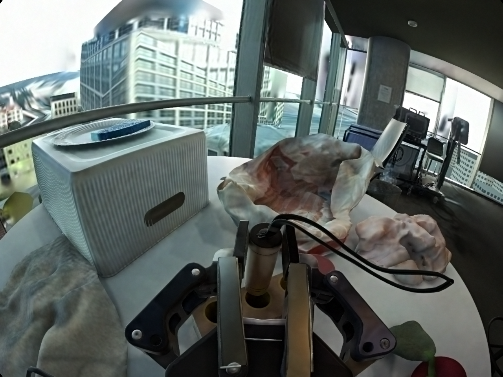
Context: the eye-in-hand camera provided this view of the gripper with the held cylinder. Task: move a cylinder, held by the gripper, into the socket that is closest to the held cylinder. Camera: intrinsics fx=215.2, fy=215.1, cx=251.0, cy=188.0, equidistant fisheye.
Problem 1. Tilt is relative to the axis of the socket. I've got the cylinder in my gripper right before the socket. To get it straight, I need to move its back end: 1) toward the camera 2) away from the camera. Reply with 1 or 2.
2
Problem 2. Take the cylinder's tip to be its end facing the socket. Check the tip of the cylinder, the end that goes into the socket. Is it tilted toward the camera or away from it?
Away from it
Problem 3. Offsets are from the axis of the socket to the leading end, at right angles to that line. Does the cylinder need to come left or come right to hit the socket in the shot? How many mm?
Right, 4.1 mm
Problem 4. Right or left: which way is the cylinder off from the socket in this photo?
It's off to the left.
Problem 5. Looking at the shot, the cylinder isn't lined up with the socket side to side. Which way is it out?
Left
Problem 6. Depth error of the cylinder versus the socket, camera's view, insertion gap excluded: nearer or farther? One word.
farther
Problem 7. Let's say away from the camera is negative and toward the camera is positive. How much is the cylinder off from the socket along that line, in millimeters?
-12.3 mm
